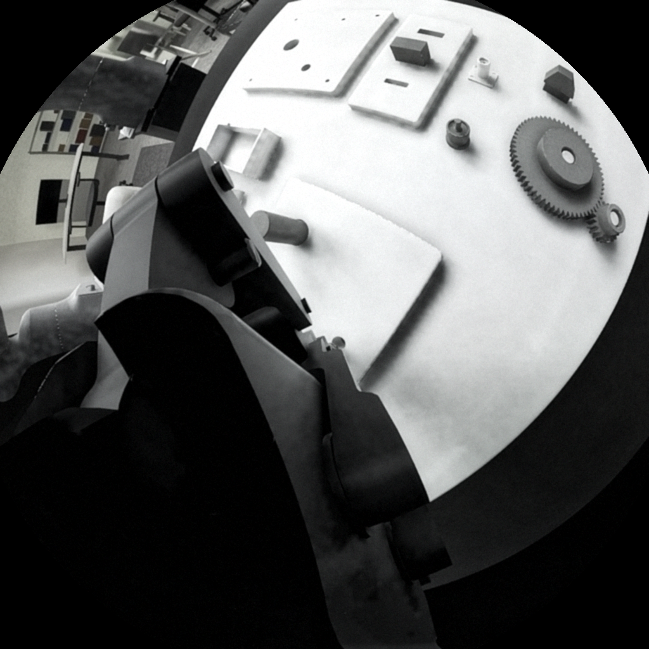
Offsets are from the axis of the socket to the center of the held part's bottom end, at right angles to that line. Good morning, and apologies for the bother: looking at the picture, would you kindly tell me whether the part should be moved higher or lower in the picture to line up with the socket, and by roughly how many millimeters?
Higher, by 2.4 mm
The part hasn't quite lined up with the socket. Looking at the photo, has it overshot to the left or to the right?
It has overshot to the left.
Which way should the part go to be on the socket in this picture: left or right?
right
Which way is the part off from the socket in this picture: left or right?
left
